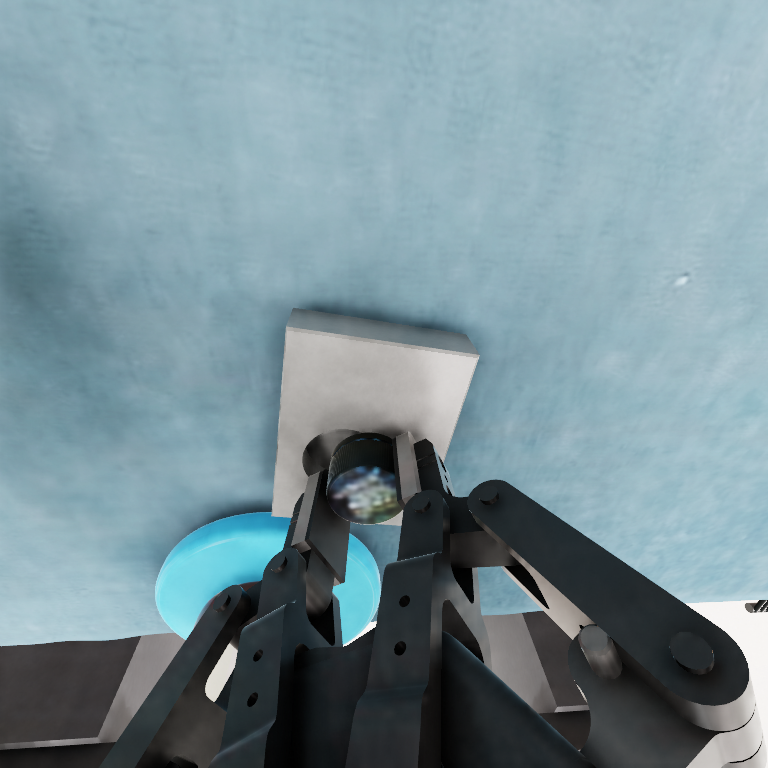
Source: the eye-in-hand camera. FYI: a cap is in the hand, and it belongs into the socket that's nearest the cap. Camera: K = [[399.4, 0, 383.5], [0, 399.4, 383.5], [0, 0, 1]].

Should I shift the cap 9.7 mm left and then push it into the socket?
Yes. It's already straight, so go ahead.
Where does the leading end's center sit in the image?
x=368, y=462
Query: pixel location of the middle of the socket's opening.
x=344, y=462
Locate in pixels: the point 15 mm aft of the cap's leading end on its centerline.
x=369, y=489
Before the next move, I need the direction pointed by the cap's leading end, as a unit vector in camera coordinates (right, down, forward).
[-0.06, -0.49, 0.87]
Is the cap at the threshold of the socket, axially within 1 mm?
yes
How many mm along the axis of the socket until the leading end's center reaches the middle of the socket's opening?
0.5 mm
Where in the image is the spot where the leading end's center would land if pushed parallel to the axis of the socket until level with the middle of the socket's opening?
x=368, y=461
